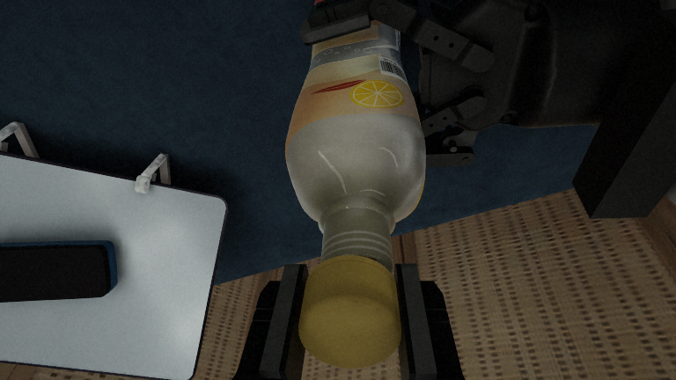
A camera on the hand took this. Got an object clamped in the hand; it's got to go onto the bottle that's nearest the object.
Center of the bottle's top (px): (356, 272)
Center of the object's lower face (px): (351, 290)
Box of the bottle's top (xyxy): [320, 253, 393, 289]
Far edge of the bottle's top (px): (356, 289)
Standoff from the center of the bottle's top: 8 mm
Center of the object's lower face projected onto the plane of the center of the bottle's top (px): (351, 270)
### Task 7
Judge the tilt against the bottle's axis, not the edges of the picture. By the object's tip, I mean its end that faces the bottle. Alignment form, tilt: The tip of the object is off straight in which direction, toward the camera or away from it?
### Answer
The tip is off straight by 19° away from the camera.
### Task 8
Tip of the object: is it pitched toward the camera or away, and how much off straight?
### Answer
Away, 19°
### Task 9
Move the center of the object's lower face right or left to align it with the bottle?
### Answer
Right
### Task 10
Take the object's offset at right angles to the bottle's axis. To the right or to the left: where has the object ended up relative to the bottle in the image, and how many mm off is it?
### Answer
To the left, 2 mm
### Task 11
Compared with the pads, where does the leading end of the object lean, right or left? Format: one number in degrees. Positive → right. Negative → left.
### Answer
0
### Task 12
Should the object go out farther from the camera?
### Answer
Yes
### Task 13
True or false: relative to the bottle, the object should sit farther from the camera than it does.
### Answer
True
